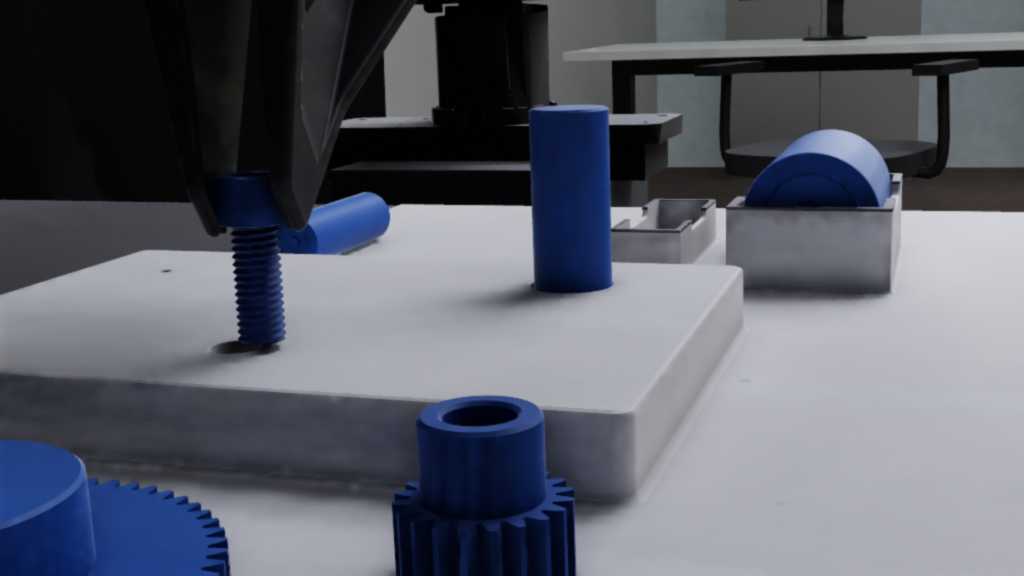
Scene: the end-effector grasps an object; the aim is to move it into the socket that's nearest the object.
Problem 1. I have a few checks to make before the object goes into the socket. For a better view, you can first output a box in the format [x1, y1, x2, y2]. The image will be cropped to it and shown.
[120, 150, 380, 410]
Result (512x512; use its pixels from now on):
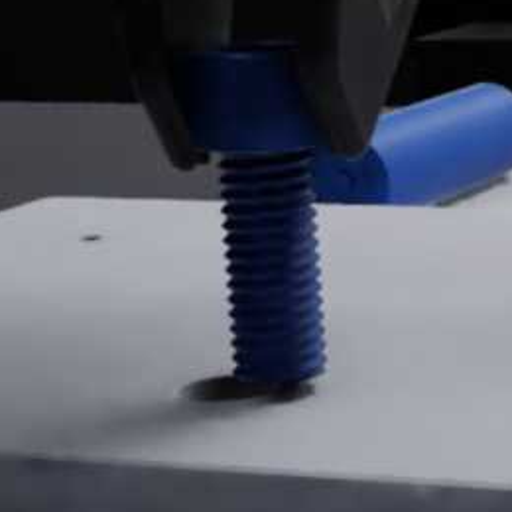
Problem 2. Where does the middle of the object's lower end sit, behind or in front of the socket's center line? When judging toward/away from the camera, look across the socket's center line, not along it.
in front
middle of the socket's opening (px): (228, 386)
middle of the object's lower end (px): (280, 373)
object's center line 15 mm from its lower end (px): (268, 203)
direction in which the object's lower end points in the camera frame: [0.03, 0.98, 0.20]
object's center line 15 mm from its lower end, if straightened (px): (266, 203)
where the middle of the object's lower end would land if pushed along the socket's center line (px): (281, 390)
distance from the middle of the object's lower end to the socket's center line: 5 mm
